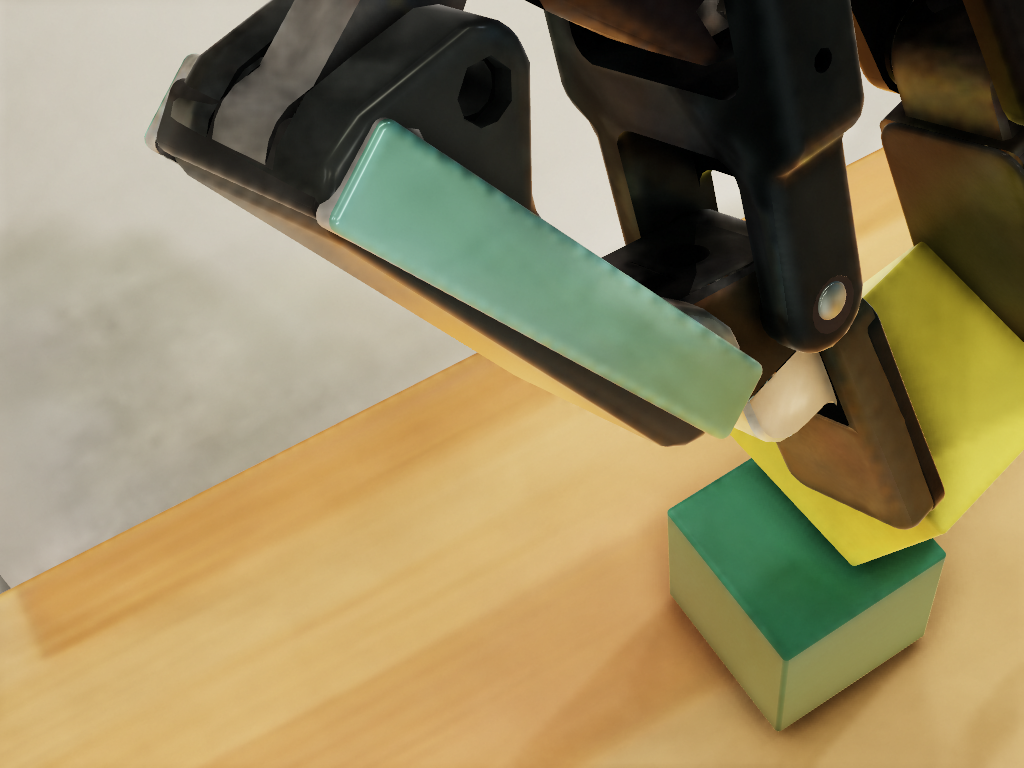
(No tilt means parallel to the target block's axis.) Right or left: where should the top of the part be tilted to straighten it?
left
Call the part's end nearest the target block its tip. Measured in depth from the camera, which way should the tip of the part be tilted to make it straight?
Toward the camera
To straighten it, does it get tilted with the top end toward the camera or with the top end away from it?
Top away
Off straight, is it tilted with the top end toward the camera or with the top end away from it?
Top toward
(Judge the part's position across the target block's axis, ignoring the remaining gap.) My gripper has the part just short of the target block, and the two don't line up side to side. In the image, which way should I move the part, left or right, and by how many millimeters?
Left, 4.3 mm
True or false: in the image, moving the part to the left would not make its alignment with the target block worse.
True
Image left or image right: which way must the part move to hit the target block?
Image left
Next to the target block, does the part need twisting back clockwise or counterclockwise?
clockwise
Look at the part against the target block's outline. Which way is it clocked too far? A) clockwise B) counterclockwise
B
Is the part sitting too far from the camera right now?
Yes
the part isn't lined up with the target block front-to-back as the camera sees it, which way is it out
back, away from the camera
